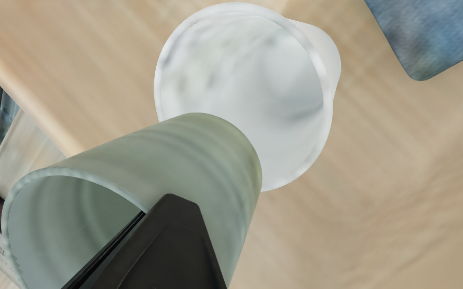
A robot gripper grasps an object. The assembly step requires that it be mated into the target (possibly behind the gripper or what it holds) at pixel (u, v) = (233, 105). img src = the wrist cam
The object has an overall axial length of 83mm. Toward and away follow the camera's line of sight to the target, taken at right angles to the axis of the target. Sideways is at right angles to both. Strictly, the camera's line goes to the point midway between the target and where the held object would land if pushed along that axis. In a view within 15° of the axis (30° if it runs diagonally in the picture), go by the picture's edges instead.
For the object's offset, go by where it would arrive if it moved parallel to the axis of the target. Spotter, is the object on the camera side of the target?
No

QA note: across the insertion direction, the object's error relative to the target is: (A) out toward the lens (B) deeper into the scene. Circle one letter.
B

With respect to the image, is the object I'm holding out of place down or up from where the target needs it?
down

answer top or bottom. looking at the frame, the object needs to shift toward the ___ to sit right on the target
top

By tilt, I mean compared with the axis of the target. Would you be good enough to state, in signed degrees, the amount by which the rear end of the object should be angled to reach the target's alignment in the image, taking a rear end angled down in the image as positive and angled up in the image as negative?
-5°

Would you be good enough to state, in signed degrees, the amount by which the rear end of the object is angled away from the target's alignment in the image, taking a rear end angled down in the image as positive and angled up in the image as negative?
+5°
